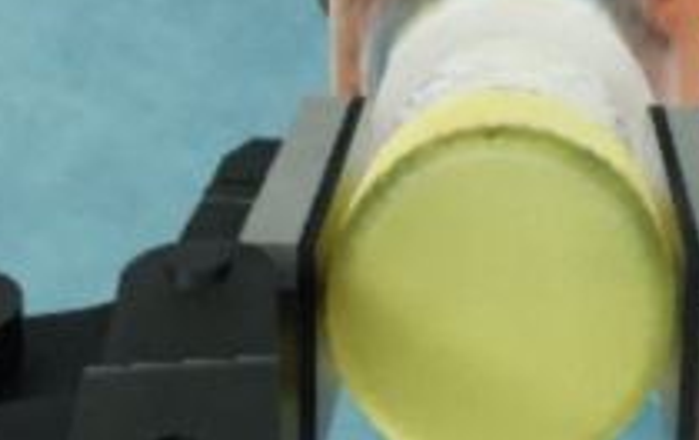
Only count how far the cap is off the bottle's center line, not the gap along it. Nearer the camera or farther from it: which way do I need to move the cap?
Nearer the camera.
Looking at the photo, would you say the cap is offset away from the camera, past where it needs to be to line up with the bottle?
Yes
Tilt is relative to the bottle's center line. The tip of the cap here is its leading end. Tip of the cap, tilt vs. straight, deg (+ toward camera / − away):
-8°
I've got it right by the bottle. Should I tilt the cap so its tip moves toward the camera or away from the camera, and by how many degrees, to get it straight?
Tip toward the camera, 8°
